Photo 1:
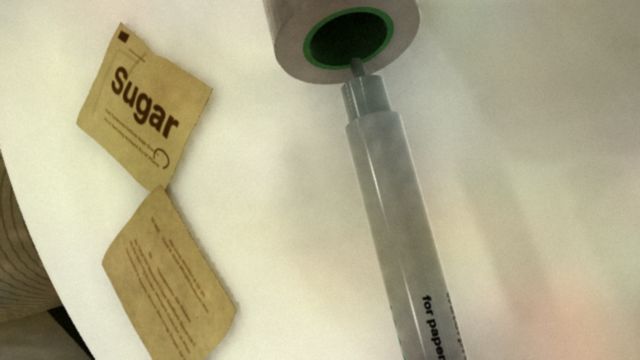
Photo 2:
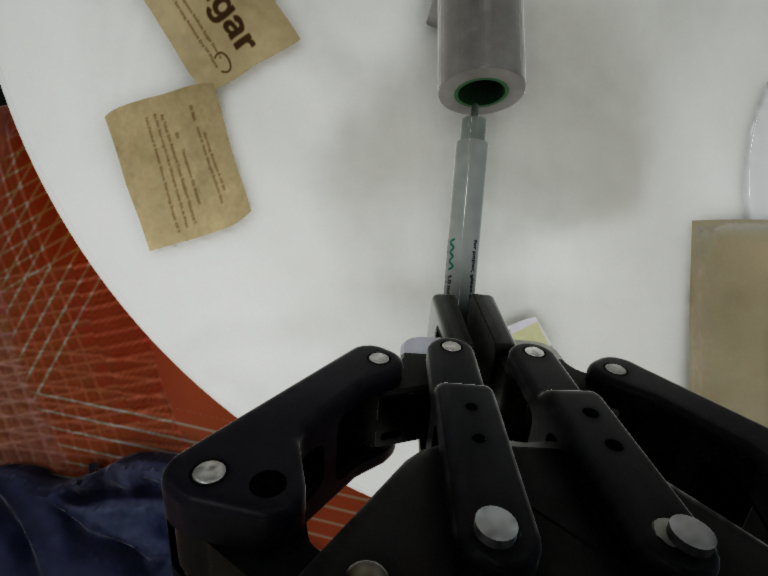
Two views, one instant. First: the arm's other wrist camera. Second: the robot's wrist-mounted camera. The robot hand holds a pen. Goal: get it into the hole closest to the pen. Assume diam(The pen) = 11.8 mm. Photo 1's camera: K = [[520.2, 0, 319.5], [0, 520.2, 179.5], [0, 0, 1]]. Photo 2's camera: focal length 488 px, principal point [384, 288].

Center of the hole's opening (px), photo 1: [348, 40]
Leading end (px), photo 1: [354, 58]
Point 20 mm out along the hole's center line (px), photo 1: [374, 122]
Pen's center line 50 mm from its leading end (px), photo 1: [417, 293]
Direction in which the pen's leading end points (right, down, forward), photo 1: [-0.21, -0.94, 0.28]
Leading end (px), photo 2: [475, 103]
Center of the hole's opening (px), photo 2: [481, 93]
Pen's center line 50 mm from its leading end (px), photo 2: [463, 238]
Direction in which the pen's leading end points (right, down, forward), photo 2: [0.10, -0.99, 0.07]
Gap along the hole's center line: 2 mm
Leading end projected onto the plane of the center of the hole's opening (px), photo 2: [475, 98]
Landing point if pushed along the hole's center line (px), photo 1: [352, 50]

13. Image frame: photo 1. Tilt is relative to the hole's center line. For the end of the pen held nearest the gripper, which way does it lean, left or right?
left

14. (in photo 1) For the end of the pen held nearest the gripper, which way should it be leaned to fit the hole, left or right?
right

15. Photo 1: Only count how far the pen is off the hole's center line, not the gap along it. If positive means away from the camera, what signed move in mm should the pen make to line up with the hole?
-4 mm

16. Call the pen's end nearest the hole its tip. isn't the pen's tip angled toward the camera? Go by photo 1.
yes

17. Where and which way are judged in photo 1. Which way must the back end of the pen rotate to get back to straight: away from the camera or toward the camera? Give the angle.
Toward the camera, 6°
